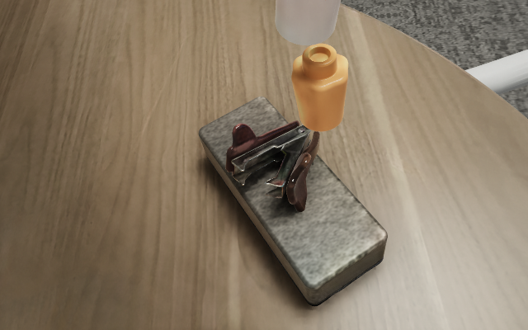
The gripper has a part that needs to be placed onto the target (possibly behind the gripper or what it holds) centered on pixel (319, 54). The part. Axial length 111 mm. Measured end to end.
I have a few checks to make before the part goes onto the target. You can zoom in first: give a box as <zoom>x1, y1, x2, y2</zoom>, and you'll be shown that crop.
<zoom>260, 0, 380, 120</zoom>
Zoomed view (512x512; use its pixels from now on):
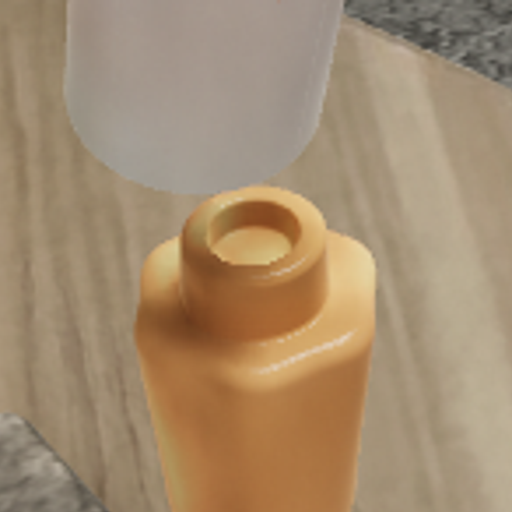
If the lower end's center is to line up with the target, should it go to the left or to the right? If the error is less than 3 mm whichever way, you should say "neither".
Right
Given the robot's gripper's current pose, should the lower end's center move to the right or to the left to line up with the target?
Right
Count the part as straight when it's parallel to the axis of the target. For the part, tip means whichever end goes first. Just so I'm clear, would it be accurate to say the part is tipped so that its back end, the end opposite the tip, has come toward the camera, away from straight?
Yes
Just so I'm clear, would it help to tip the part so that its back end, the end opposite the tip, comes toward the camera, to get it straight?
No
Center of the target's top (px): (252, 231)
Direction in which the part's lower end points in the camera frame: [-0.01, 0.44, 0.90]
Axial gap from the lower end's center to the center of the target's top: 12.5 mm
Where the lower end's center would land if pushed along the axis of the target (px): (201, 237)
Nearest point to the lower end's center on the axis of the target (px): (248, 89)
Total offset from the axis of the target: 3.8 mm
